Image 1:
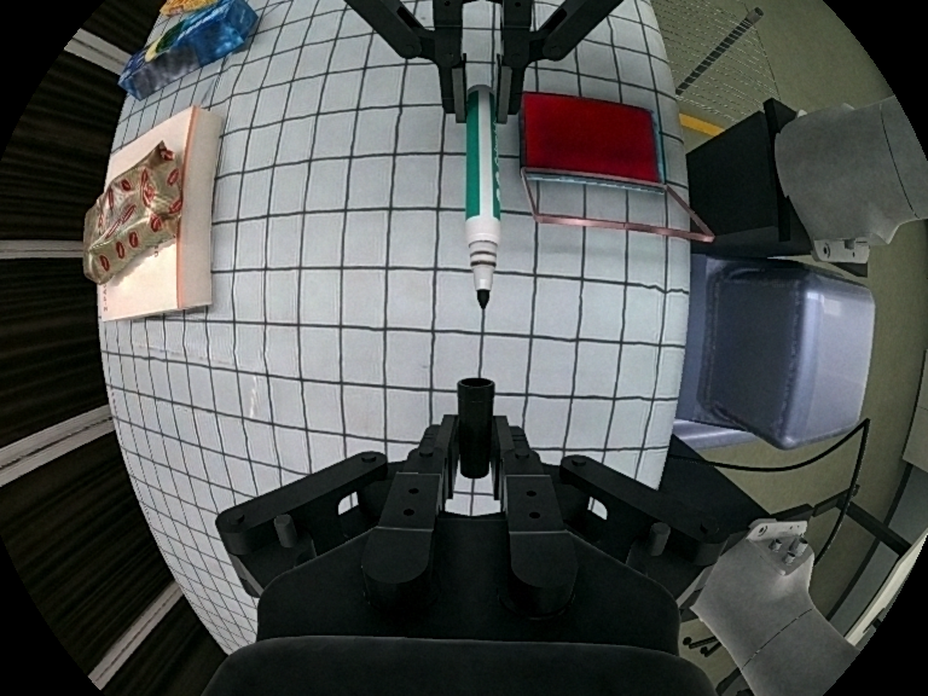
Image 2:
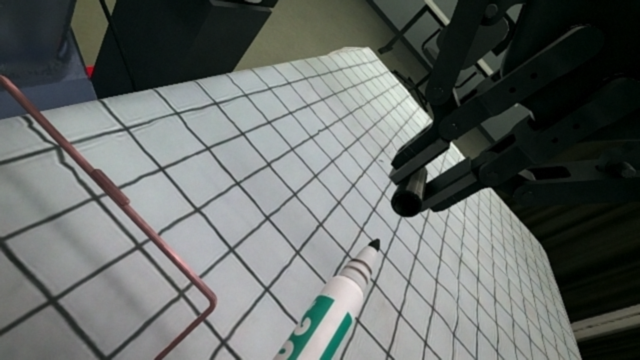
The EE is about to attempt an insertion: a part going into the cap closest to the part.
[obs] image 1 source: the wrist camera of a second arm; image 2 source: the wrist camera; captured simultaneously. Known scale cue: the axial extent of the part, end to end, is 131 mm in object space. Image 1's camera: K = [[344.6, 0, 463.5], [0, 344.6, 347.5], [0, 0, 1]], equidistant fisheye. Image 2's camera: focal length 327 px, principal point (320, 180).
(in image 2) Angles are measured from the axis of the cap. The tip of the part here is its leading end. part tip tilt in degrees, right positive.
8

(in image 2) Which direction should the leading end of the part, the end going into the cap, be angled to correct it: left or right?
left

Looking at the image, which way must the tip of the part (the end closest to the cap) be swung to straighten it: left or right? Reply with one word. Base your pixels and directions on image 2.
left

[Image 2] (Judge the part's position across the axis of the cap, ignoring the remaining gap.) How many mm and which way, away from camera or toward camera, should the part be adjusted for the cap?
5 mm toward the camera.

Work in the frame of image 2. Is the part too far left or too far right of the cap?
left

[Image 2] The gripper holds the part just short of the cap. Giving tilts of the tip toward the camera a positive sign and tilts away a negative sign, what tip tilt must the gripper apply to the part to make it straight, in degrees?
-14°

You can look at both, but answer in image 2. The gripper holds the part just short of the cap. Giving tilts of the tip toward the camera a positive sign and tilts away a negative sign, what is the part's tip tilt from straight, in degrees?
+14°
